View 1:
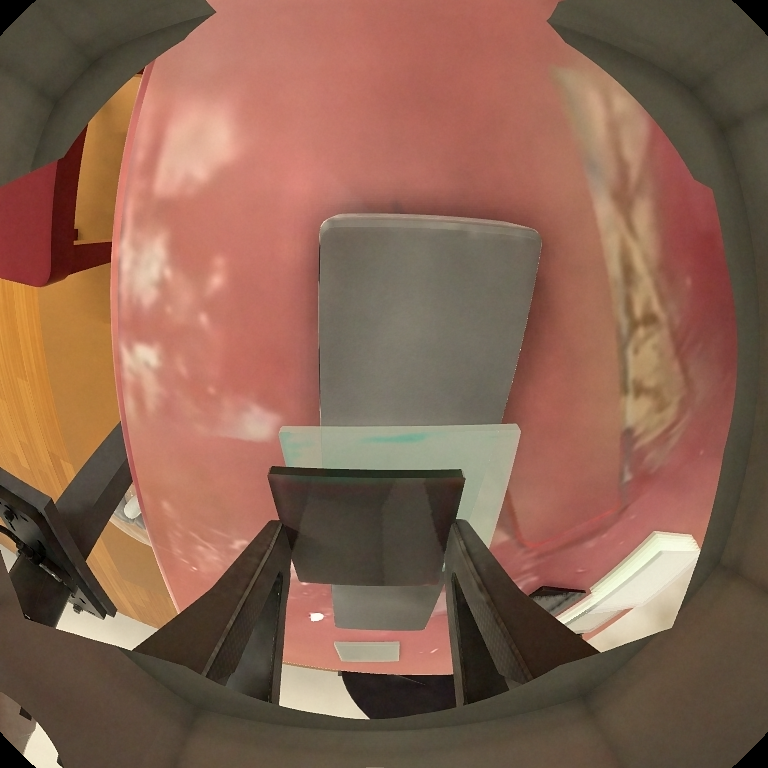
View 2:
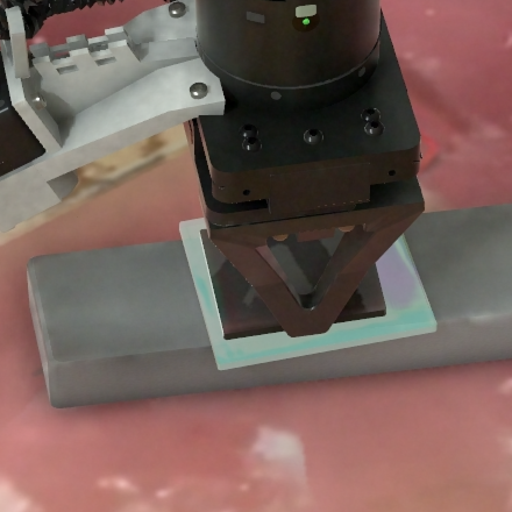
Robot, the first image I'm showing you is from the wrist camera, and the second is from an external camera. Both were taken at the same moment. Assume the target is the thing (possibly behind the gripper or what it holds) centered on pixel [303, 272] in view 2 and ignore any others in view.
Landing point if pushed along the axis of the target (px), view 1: [367, 508]

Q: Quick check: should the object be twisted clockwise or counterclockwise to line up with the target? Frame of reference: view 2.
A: counterclockwise
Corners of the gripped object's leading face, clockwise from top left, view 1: [269, 465], [464, 467], [436, 578], [299, 577]
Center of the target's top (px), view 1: [401, 518]

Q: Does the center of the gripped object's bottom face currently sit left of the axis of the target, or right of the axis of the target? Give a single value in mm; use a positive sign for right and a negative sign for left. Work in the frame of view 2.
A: -3.3

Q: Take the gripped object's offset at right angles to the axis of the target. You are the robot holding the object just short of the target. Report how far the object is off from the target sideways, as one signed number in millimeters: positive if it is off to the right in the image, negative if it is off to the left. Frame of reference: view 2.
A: -3.3 mm

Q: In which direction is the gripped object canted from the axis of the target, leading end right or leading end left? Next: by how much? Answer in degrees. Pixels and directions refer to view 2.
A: Right, 0.2°
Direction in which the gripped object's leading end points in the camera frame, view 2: [0.03, 0.72, 0.69]

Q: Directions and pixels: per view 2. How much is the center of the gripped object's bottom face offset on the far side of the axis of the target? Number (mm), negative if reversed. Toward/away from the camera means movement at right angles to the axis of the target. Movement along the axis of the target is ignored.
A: -12.1
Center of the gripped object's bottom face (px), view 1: [367, 535]
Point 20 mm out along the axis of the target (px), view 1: [405, 569]
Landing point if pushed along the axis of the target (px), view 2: [294, 298]
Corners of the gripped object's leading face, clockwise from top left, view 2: [197, 236], [360, 212], [392, 315], [224, 340]
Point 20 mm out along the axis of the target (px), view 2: [303, 230]

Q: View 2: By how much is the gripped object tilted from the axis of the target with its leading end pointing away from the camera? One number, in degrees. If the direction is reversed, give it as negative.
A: -0.5
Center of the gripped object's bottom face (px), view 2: [294, 275]

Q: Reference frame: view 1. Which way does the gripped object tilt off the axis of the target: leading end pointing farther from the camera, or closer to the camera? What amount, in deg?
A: Farther, 0.1°
